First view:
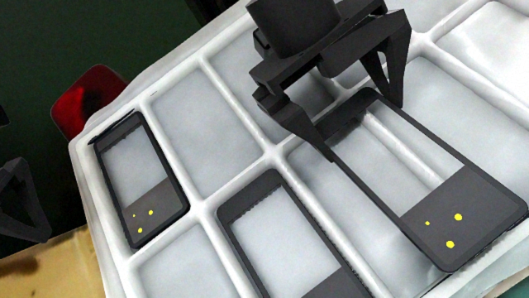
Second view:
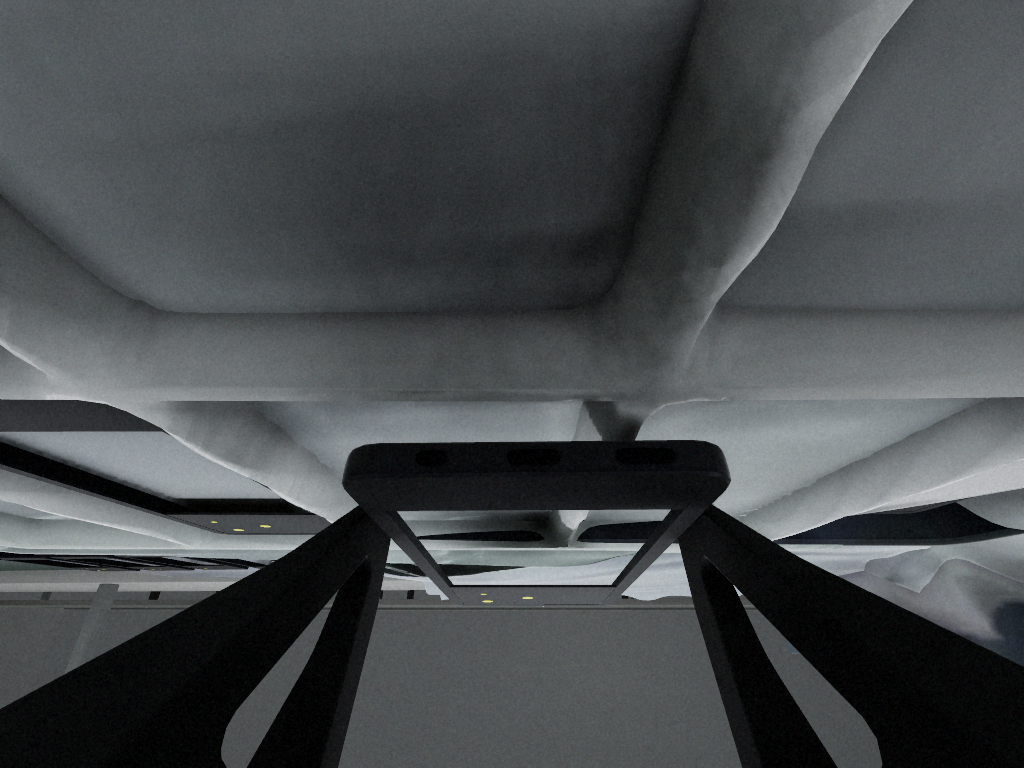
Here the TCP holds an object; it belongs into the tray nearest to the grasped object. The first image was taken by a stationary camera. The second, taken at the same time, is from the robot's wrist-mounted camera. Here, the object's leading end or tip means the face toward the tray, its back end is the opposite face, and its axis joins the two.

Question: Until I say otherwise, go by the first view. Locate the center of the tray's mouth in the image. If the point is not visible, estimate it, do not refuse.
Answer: [369, 190]
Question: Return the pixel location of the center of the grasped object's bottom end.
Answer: [400, 166]
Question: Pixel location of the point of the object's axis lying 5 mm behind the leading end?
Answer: [400, 164]
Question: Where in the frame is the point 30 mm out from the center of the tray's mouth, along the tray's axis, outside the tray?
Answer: [369, 179]
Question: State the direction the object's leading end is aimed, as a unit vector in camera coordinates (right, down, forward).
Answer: [0.35, 0.47, 0.81]
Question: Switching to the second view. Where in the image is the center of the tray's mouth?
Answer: [446, 509]
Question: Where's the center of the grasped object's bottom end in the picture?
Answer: [532, 548]
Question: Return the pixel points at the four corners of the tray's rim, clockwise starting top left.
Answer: [115, 400], [637, 398], [560, 546], [382, 546]
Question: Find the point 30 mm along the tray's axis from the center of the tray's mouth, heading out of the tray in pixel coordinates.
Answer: [439, 605]
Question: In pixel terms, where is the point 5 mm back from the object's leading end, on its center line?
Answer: [532, 564]
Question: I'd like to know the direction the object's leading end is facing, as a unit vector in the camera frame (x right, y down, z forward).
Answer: [0.01, -0.83, 0.56]
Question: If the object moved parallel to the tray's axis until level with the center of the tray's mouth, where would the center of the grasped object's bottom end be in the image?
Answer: [531, 511]
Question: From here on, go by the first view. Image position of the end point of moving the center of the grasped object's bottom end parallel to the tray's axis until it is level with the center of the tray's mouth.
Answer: [399, 171]
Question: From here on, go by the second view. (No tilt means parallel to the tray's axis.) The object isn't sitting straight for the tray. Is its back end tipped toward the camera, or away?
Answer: Toward
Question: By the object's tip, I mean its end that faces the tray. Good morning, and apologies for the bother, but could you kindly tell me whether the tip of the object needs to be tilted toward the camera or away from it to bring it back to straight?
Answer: Toward
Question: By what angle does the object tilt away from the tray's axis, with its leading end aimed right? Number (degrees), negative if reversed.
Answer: 0.4
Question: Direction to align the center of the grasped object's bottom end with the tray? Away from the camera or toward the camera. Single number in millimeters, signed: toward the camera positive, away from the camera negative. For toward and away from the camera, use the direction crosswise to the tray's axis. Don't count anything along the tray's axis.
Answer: 1
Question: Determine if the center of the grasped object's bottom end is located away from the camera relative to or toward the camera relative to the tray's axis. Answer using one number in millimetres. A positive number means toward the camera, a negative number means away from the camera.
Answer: -1
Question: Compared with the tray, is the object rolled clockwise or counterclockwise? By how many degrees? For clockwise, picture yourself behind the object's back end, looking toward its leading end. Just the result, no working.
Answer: counterclockwise, 1.0 degrees
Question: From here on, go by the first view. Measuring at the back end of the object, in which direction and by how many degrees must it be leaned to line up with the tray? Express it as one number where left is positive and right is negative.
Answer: -4.2°
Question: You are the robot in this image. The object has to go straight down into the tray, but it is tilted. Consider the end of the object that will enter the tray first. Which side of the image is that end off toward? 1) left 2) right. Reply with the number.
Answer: 2
